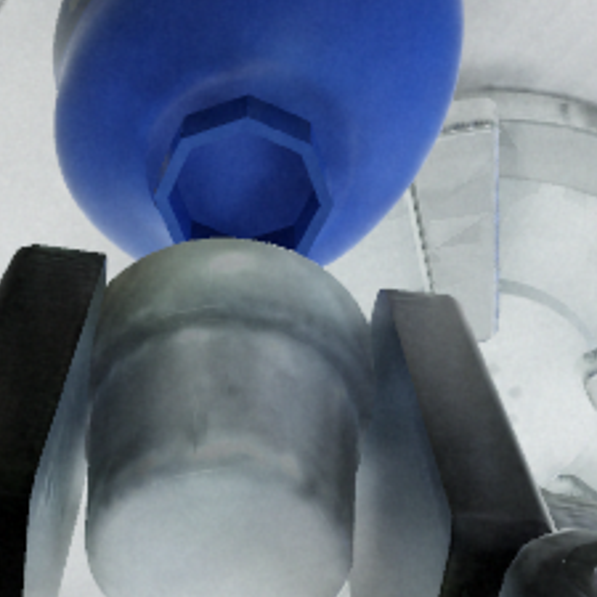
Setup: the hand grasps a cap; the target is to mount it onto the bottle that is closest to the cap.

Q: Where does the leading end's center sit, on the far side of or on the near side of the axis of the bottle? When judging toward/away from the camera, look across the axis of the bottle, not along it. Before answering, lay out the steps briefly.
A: Leading end at (227, 356), bottle at (243, 202)
Gap along the axis ≈ 36.9 mm
Pushed straight on, it lands at (238, 171)
Its miss has a component of 31.1 px to the near side
Scale that way ≈ 8.35 px/mm
Offset = 31.1 / 8.35 = 3.7 mm
Final answer: near side

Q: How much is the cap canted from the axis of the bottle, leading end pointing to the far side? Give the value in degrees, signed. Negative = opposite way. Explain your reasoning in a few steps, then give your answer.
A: Leading end at (227, 356)
20 mm back along its center line: (220, 525)
If it were straight, that would be at (217, 508)
The difference has a component of 18.0 px to the far side
At about 10.83 px/mm, that's 18.0 / 10.83 = 1.7 mm
Its back end leans asin(1.7 / 20) = 5° that way, so its leading end points to the near side
Final answer: -5
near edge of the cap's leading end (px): (234, 232)
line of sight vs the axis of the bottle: 26°
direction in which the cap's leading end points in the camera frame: [0.01, -0.59, 0.81]
